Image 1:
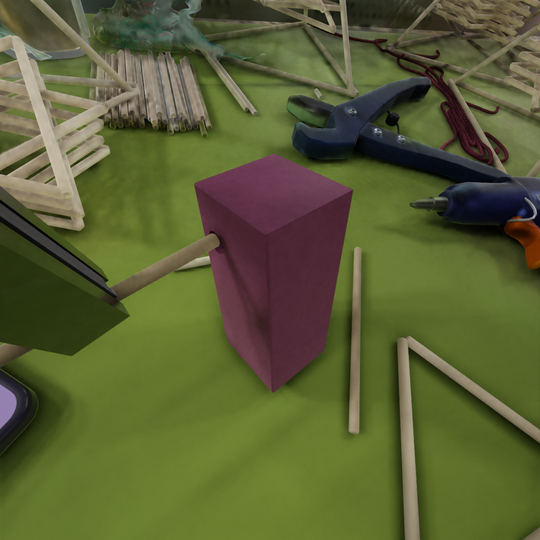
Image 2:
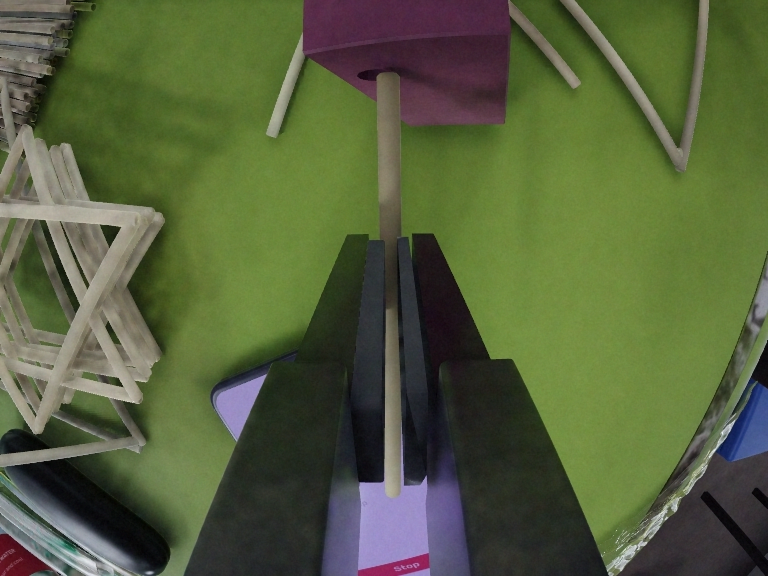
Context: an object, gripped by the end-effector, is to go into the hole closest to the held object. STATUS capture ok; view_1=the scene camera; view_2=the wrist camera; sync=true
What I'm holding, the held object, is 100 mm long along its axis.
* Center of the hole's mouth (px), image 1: [216, 242]
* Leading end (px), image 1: [216, 238]
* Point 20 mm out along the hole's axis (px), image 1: [155, 272]
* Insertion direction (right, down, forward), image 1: [0.77, -0.45, 0.45]
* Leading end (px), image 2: [388, 73]
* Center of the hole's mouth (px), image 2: [377, 75]
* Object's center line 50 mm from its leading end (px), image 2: [391, 329]
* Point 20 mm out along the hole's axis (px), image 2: [379, 174]
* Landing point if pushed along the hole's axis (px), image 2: [387, 67]
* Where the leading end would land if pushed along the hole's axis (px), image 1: [220, 237]
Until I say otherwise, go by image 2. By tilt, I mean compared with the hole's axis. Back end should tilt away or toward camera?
toward
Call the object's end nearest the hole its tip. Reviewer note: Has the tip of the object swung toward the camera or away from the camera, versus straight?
The tip has swung 5° toward the camera.
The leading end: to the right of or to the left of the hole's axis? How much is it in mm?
Right, 1.9 mm
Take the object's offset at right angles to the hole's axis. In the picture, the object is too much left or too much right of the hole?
Too much right
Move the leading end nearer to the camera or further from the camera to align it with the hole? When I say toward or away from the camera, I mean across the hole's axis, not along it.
Further
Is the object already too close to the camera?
Yes
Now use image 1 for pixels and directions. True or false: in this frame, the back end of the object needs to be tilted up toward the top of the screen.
True
